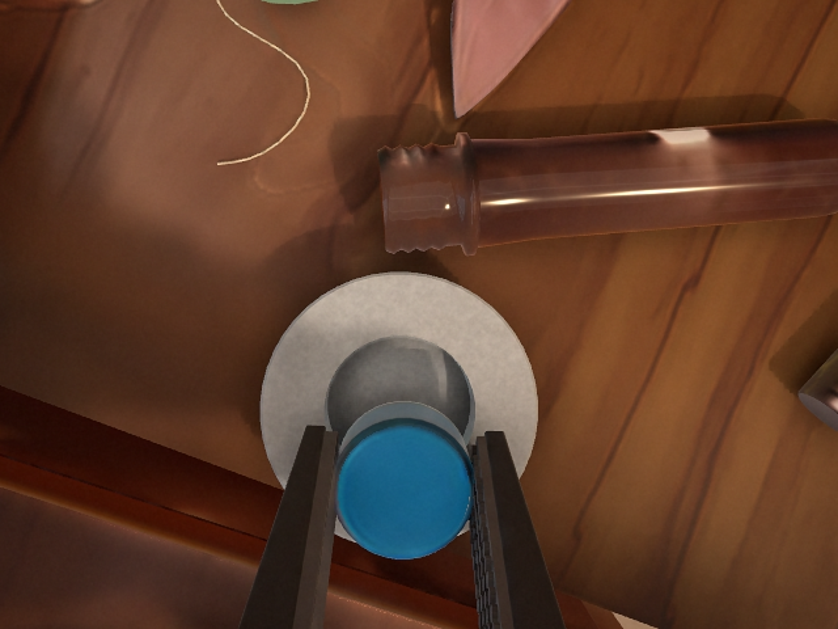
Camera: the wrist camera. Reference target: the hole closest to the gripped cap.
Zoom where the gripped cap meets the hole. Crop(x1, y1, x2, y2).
crop(250, 199, 680, 629)
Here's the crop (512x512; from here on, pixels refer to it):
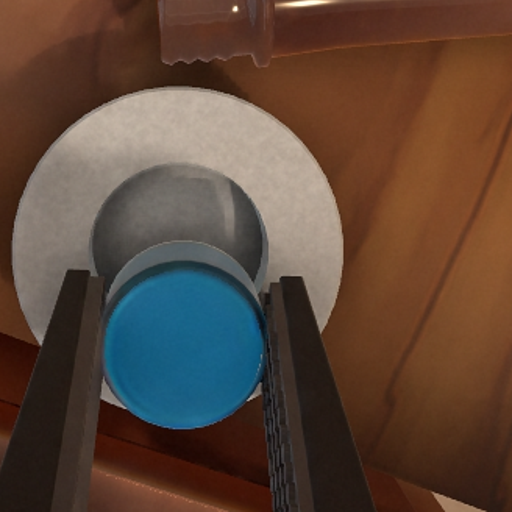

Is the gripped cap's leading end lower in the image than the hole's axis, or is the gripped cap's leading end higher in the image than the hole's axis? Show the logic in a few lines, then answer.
Leading end at (182, 317), hole at (178, 252)
Gap along the axis ≈ 3.2 mm
Pushed straight in, it lands at (182, 313)
Its miss has a component of 61.1 px down in the image
Scale that way ≈ 4.75 px/mm
Offset = 61.1 / 4.75 = 12.9 mm
Final answer: lower

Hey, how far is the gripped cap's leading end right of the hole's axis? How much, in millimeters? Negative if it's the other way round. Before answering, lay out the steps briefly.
Leading end at (182, 317), hole at (178, 252)
Gap along the axis ≈ 3.2 mm
Pushed straight in, it lands at (182, 313)
Its miss has a component of 3.5 px right
Scale that way ≈ 4.77 px/mm
Offset = 3.5 / 4.77 = 0.7 mm
Final answer: 0.7

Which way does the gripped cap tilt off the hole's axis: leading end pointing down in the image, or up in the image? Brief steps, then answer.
Leading end at (182, 317)
20 mm back along its center line: (183, 346)
If it were straight, that would be at (185, 339)
The difference has a component of 7.5 px down in the image
At about 5.34 px/mm, that's 7.5 / 5.34 = 1.4 mm
Its tail end leans asin(1.4 / 20) = 4° that way, so its leading end points up in the image
Final answer: up
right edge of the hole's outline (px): (268, 252)
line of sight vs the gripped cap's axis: 16 deg
